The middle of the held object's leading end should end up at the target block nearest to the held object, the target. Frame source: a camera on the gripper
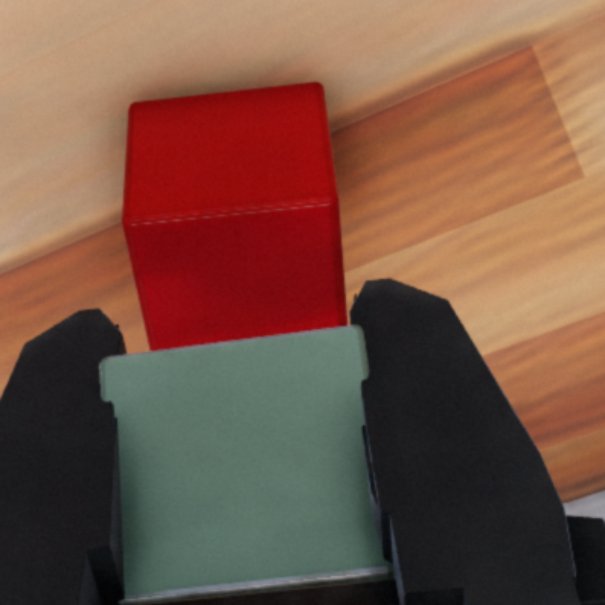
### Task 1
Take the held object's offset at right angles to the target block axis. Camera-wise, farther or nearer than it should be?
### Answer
Nearer

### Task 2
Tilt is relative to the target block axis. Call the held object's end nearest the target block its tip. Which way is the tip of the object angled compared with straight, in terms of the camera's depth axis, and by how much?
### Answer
Toward the camera, 18°

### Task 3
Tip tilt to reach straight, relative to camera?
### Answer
18° away from the camera.

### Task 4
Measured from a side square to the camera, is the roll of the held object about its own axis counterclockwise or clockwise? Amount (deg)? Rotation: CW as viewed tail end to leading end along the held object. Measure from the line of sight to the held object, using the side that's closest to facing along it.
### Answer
Counterclockwise, 4 deg

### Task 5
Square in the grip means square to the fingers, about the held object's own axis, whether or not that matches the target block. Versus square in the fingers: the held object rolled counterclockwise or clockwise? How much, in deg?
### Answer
Counterclockwise, 1 deg

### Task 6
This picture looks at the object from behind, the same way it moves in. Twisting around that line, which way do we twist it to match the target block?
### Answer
Clockwise.

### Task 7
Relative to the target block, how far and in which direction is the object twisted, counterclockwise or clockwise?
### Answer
It's twisted 2° counterclockwise.

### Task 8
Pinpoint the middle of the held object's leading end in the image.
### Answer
(244, 395)

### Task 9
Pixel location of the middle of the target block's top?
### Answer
(240, 290)

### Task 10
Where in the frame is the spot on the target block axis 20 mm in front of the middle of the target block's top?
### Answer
(245, 390)

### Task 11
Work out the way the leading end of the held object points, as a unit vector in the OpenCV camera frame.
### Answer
[-0.07, -0.88, 0.47]

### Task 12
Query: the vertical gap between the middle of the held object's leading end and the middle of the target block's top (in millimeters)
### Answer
32.6 mm

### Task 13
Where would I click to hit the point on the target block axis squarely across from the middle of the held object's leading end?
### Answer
(248, 462)

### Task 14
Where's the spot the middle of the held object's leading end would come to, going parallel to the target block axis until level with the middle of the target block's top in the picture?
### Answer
(236, 223)
